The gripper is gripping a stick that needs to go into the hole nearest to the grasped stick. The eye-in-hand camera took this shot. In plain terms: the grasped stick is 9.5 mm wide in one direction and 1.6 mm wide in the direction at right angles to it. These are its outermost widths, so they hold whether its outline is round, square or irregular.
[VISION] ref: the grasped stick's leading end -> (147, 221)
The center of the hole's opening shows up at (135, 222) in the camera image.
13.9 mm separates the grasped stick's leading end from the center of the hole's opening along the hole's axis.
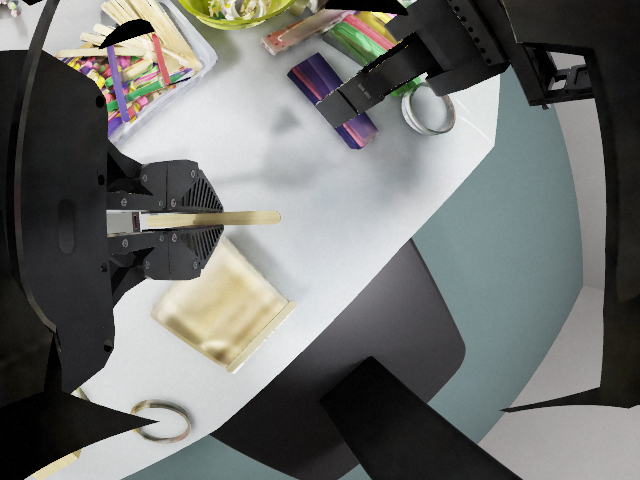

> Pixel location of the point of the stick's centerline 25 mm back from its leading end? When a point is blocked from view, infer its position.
(172, 220)
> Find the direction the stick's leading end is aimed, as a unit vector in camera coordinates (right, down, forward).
[-1.00, 0.01, 0.05]
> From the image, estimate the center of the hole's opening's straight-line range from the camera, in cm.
25.2 cm
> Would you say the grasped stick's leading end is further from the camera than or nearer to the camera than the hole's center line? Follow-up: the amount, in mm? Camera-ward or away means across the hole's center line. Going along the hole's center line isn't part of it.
further, 0.1 mm
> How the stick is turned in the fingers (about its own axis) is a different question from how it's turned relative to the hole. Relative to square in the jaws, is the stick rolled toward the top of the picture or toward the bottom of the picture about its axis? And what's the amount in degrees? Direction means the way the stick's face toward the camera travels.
Hard to tell from this view: somewhere between 10 deg up and 21 deg down. I'd look again from closer, or from another side.
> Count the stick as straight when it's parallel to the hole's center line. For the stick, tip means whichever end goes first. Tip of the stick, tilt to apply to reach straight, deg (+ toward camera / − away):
-5°
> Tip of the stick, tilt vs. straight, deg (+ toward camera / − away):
5°
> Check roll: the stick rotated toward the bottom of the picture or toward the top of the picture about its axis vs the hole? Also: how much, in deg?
Can't tell exactly from this view: somewhere between 25 deg up and 6 deg down. I'd look again from closer, or from another side.
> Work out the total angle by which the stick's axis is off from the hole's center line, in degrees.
5 deg
